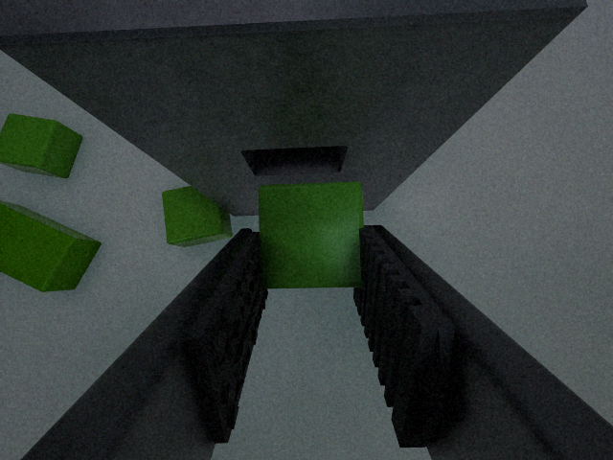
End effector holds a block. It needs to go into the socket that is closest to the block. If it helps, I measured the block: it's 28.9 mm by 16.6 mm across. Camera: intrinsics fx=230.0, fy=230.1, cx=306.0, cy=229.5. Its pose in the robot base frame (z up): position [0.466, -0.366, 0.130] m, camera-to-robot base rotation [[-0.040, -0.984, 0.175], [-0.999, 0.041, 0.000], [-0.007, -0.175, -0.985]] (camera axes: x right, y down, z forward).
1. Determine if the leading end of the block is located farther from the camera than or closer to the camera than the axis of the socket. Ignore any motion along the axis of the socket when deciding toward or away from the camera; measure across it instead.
Farther

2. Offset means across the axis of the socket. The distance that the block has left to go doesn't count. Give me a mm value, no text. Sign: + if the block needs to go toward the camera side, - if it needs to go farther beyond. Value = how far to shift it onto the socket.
2

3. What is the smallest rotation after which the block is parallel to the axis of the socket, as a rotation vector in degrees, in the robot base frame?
[0, 6, 1]

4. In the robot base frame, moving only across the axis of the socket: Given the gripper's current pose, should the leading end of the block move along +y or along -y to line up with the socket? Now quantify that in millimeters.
+y, 4 mm

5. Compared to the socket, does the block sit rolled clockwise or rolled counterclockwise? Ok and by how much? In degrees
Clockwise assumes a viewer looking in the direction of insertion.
Counterclockwise, 2 deg

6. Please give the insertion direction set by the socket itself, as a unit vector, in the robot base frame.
[1.00, 0.00, 0.00]

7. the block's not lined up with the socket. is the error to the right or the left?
to the right

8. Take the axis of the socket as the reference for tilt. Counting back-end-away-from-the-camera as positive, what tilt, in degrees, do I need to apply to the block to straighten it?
-6 degrees

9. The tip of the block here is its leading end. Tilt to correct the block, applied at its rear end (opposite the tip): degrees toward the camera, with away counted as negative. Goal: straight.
6°

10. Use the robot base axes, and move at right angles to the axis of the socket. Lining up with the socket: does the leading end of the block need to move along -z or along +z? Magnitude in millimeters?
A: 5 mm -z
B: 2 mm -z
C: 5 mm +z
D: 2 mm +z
D

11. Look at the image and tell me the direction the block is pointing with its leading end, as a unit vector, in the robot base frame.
[0.99, -0.02, 0.11]
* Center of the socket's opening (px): x=296, y=162
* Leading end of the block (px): x=310, y=189
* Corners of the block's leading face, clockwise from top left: x=257, y=183, x=363, y=179, x=353, y=193, x=269, y=196
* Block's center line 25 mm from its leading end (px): x=312, y=270
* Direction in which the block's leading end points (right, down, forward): [-0.02, -1.00, 0.07]
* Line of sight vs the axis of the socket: 64 deg
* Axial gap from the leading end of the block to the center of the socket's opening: 8 mm
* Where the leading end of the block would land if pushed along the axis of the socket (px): x=309, y=164
